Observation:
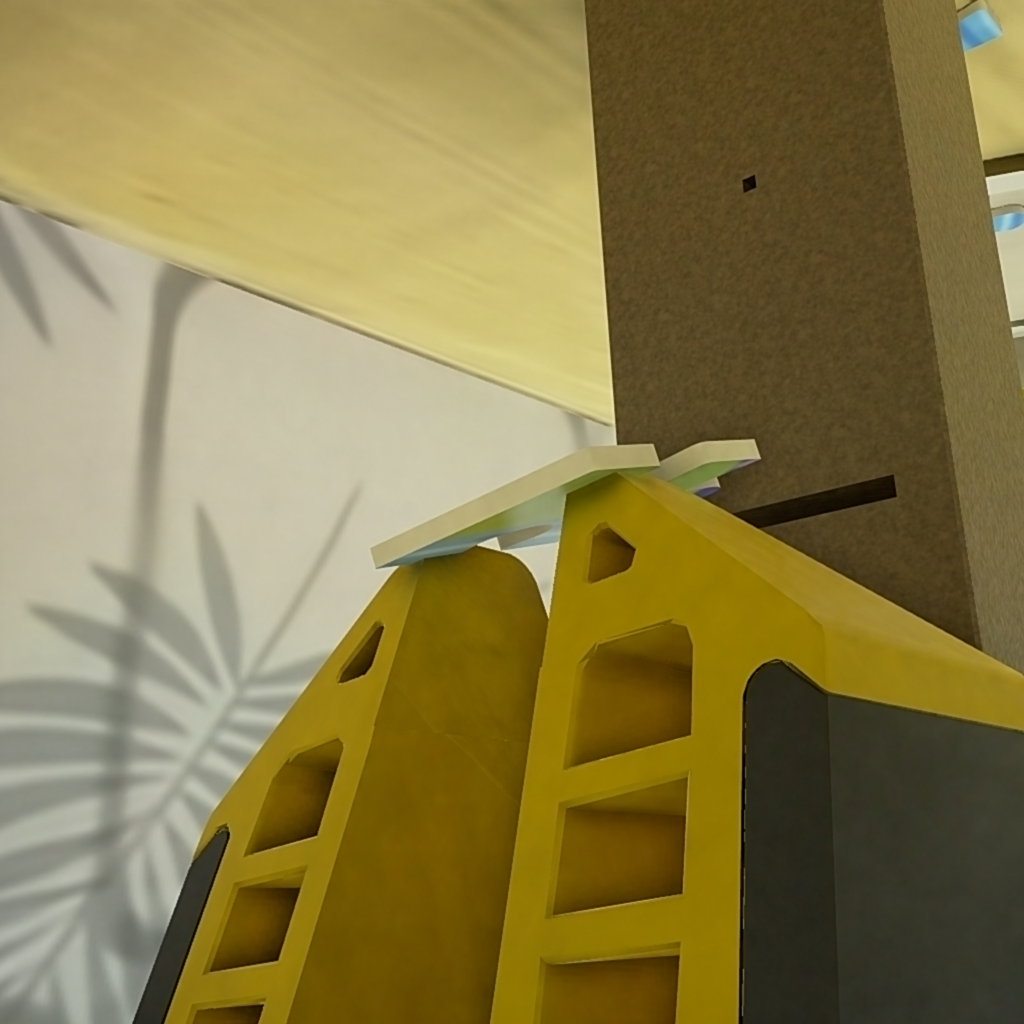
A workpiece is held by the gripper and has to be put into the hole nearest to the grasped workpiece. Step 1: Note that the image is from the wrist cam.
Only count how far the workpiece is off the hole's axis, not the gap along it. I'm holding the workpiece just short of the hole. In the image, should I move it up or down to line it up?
up
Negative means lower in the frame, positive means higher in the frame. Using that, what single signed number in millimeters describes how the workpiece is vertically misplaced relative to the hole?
-0.8 mm
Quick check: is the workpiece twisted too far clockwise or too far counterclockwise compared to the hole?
counterclockwise
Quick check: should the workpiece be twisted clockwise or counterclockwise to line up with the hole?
clockwise
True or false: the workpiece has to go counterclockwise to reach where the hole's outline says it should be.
False.
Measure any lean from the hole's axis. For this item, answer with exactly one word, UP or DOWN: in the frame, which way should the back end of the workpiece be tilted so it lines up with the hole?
UP
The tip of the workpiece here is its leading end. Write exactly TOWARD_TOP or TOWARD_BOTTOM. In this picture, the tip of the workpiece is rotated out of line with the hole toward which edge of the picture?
TOWARD_TOP
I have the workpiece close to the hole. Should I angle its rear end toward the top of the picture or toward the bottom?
Top
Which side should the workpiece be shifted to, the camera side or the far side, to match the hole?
The camera side, 1.5 mm.
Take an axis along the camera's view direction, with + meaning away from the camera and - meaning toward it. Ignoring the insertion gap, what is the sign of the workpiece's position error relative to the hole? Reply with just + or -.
+
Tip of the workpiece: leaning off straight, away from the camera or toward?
Away
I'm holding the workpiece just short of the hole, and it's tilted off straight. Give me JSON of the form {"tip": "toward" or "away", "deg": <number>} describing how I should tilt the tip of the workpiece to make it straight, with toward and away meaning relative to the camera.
{"tip": "toward", "deg": 7}
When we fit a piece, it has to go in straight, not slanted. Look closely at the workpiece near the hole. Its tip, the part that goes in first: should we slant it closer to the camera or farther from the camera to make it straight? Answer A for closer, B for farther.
A
